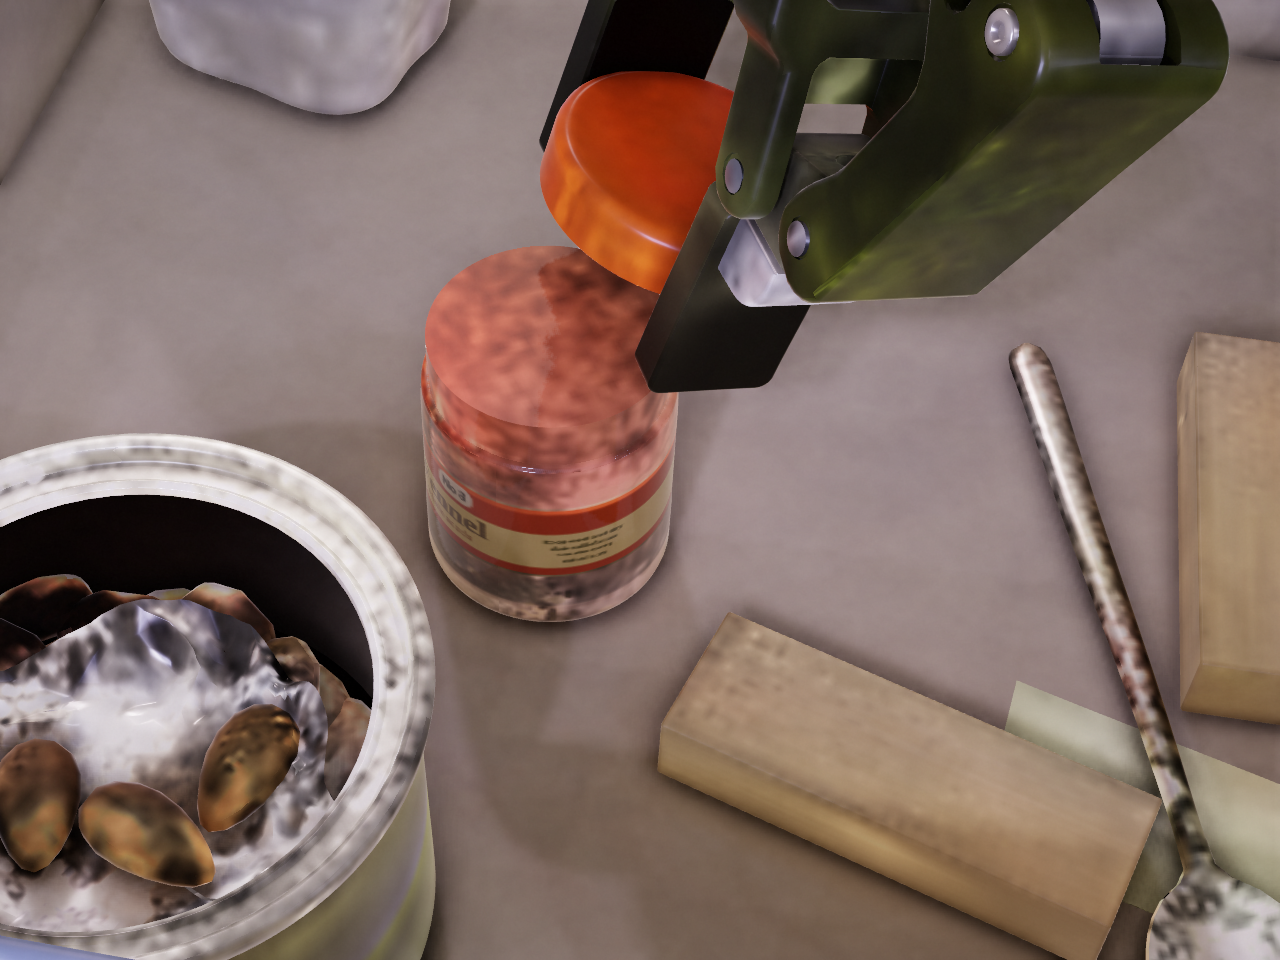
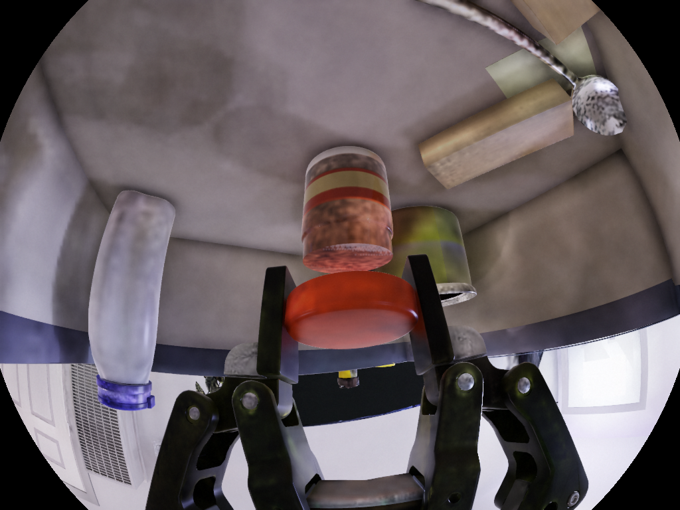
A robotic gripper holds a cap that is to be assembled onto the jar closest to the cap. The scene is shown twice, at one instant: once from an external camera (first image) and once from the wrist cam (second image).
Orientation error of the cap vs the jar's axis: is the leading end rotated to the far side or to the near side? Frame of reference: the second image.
Far side

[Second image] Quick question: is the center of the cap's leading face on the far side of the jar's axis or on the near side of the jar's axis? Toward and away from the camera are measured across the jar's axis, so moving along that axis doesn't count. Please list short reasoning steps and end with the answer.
The second image: leading end at (350, 304), jar at (347, 261)
The first image: leading end at (674, 208), jar at (550, 332)
Let g be the gap along the axis, d the offset away from the second image's camera, and s the offset to the right in the second image
s ≈ 0.2 mm
In the second image it looks 14.6 mm out along the axis: 0.95 g + 0.32 d = 14.6
In the first image it looks 19.0 mm across the axis (right is positive): -0.95 d + 0.31 s = 19.0
Solving: g = 22.1 mm, d = -19.9 mm
So: Near side

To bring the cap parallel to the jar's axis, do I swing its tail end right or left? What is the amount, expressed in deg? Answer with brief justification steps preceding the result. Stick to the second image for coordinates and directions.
Leading end at (350, 304)
10 mm back along its center line: (352, 332)
If it were straight, that would be at (352, 333)
The difference has a component of 0.4 px right
At about 3.08 px/mm, that's 0.4 / 3.08 = 0.1 mm
Its tail end leans asin(0.1 / 10) = 1° that way, so its leading end points left
So: Left, 1 degree
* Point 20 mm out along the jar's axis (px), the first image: (551, 243)
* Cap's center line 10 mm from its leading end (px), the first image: (695, 159)
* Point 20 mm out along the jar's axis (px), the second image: (350, 306)
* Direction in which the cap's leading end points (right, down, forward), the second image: [-0.04, -0.81, 0.59]
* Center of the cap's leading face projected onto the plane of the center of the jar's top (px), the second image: (347, 243)
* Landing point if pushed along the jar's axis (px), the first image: (667, 307)
